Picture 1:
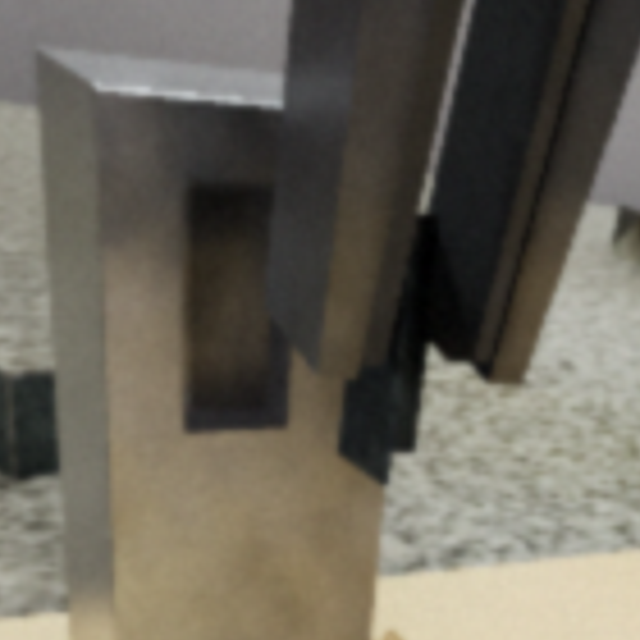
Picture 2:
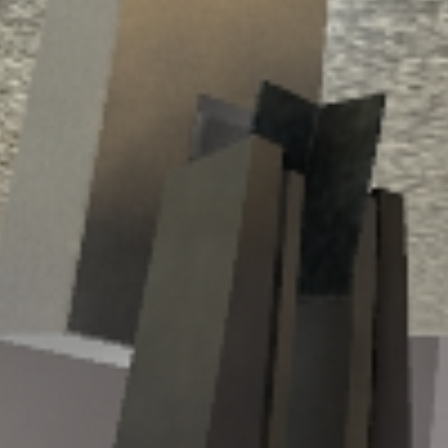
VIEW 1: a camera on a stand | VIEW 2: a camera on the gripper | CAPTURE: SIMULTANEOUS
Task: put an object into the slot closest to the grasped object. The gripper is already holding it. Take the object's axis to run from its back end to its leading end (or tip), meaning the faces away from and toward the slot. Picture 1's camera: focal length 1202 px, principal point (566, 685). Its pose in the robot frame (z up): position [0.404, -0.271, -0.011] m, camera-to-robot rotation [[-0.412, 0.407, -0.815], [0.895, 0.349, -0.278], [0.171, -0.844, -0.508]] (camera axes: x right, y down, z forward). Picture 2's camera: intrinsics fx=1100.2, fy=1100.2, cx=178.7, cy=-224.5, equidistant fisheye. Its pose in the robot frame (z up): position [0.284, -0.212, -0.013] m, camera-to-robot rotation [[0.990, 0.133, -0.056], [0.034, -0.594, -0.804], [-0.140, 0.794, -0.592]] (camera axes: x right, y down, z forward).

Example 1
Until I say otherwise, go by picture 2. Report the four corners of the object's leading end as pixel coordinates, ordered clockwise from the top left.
(260, 80), (320, 108), (276, 304), (211, 283)

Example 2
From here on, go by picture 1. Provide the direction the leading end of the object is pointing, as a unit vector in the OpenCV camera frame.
[-0.55, -0.44, 0.71]

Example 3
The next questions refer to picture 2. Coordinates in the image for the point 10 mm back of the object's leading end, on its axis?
(325, 186)

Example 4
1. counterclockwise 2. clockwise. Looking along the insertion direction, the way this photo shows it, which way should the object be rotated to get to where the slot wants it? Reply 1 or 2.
1

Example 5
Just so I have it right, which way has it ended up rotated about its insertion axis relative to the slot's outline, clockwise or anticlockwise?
Clockwise

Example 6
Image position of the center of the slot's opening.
(224, 201)

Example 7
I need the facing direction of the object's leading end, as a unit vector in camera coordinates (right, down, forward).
[-0.54, 0.36, 0.76]

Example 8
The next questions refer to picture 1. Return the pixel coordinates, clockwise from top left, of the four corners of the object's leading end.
(358, 204), (442, 216), (411, 451), (333, 450)

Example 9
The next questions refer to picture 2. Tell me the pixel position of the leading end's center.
(268, 192)

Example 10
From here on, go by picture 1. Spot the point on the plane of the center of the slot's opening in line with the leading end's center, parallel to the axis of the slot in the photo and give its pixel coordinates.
(309, 279)

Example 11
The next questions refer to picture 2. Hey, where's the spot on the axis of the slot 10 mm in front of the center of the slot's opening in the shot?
(271, 190)

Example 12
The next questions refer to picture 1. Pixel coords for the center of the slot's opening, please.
(240, 313)

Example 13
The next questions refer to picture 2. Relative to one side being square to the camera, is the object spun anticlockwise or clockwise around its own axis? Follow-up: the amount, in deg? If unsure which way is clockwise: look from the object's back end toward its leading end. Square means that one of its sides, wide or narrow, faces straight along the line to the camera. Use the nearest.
Clockwise, 23°

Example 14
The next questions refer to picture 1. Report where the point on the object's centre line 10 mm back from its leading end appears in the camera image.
(431, 358)

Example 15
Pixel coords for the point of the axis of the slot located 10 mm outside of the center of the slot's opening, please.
(272, 341)

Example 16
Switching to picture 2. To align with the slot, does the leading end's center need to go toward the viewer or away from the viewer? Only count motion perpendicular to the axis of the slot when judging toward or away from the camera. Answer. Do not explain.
Away

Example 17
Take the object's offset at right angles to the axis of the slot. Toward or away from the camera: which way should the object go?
Away from the camera

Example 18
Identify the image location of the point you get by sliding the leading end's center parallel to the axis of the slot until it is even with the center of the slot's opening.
(170, 214)

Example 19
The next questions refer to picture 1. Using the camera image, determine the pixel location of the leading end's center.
(386, 335)

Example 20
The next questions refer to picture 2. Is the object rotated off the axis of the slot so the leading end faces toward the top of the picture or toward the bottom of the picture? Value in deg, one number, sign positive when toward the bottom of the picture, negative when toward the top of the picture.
-5

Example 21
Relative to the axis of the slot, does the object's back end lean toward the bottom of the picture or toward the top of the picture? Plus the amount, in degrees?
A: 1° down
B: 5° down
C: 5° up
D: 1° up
B

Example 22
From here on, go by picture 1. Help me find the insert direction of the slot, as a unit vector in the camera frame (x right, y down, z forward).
[-0.54, -0.51, 0.67]

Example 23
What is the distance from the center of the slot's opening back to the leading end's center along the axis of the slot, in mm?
20.5 mm
